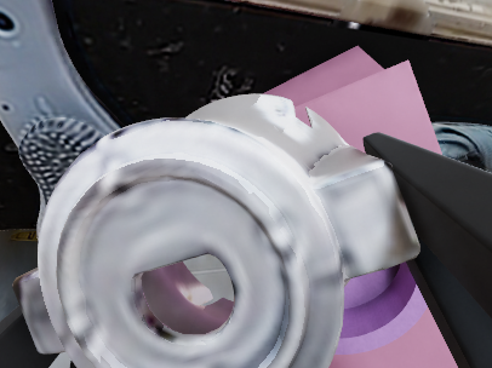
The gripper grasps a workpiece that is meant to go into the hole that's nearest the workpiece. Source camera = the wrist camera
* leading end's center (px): (257, 206)
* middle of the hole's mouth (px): (333, 261)
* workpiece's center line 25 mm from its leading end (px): (234, 228)
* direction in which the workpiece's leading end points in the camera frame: [0.16, -0.12, 0.98]
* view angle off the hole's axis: 20°
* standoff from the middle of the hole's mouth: 42.0 mm
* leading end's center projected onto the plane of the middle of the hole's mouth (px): (276, 188)
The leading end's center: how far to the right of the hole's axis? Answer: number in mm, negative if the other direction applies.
-24.5
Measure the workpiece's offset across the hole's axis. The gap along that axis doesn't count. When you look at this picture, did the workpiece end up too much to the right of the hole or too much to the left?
left
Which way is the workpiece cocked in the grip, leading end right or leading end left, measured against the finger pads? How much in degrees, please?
right, 1°
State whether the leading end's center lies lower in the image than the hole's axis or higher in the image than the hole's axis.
higher
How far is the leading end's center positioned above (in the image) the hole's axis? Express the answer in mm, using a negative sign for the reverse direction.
30.5
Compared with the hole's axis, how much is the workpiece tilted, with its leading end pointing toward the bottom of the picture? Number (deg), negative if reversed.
-1
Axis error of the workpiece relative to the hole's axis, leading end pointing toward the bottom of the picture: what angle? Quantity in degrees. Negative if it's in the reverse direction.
-1
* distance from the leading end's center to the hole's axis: 39.1 mm
